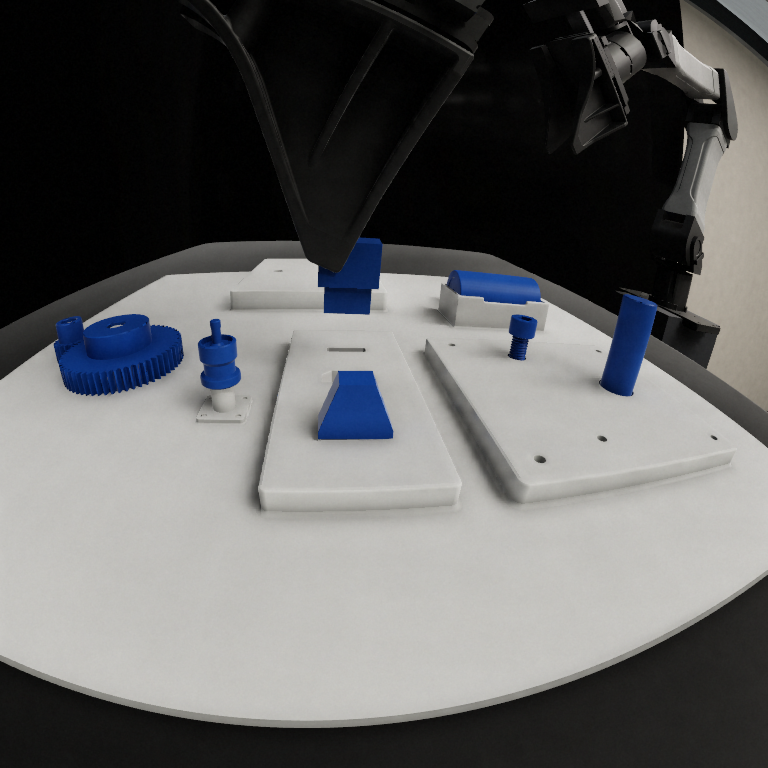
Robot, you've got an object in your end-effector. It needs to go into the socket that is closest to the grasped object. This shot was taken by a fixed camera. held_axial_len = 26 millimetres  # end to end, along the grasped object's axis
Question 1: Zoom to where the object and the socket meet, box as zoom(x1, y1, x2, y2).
zoom(230, 240, 440, 450)
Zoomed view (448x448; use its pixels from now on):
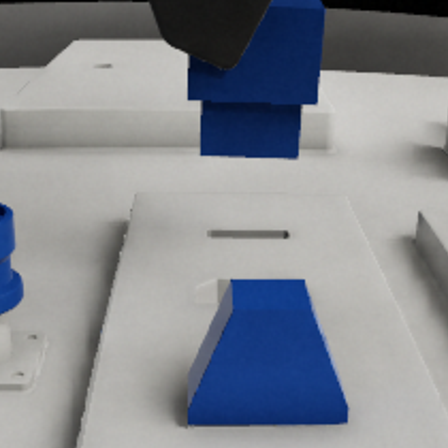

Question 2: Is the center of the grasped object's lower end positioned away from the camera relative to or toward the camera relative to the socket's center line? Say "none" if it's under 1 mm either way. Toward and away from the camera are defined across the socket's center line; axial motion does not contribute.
away

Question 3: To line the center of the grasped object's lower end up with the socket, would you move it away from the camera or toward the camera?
toward

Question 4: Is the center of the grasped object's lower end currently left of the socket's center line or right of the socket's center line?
left

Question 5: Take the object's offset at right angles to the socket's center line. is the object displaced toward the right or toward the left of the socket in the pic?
toward the left

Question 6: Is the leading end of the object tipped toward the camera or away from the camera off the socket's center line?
away
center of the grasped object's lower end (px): (248, 149)
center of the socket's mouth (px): (250, 290)
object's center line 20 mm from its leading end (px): (255, 36)
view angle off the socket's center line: 65°
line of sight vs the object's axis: 70°
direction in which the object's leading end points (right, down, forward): [-0.09, 0.86, 0.50]
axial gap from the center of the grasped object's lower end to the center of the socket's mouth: 2.31 cm
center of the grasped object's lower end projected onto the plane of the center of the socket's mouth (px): (244, 272)
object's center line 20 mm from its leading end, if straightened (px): (253, 34)
